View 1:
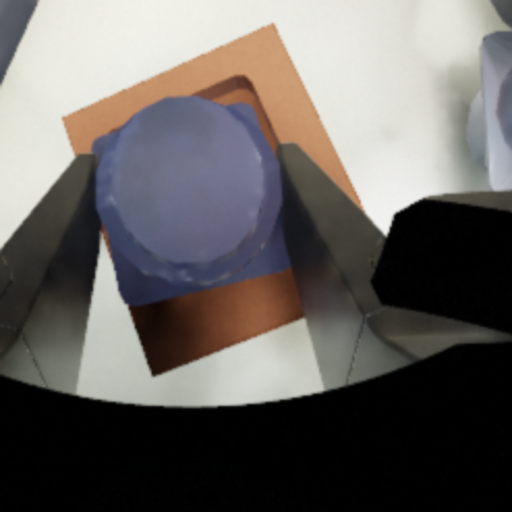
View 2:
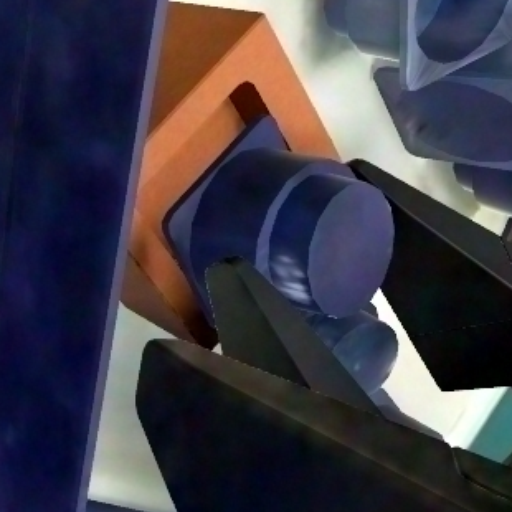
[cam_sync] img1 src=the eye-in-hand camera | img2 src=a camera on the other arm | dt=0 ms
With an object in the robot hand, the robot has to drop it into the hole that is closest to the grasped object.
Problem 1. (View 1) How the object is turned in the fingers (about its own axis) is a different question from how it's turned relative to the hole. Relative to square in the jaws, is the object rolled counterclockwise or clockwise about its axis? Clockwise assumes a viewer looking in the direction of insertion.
Counterclockwise
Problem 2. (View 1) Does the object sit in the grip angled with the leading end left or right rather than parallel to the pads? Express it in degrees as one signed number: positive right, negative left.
0
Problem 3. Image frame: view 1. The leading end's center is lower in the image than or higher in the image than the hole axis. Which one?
Lower
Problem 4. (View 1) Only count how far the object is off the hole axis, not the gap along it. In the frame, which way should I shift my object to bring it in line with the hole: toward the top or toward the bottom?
top
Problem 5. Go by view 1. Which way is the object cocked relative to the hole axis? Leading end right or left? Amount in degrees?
Left, 7 deg
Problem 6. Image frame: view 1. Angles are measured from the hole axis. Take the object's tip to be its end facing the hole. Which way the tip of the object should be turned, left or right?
It should be turned to the right.
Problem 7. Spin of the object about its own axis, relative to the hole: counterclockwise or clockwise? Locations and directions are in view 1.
Clockwise
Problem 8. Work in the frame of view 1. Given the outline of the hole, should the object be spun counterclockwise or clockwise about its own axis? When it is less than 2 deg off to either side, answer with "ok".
Counterclockwise
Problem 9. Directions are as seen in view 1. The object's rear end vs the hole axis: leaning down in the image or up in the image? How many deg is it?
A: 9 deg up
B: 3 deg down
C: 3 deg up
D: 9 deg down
C
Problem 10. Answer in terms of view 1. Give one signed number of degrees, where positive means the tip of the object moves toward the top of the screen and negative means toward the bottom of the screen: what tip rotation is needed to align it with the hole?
3
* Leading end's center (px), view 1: (190, 201)
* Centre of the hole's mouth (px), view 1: (202, 176)
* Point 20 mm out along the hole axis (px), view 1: (190, 163)
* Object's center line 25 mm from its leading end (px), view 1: (187, 180)
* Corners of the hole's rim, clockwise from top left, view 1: (99, 135), (246, 70), (316, 222), (155, 288)
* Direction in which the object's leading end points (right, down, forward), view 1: [0.06, 0.26, 0.96]
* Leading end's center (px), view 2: (238, 224)
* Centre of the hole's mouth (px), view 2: (223, 190)
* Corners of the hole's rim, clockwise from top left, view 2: (248, 74), (309, 181), (201, 296), (129, 200)
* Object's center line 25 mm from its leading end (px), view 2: (334, 247)
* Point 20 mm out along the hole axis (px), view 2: (289, 214)
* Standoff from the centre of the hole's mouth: 6.0 mm
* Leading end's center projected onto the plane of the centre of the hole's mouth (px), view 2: (220, 216)
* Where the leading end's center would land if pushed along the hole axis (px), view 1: (193, 204)
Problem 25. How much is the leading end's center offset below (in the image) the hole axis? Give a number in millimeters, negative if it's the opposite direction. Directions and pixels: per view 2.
6.7
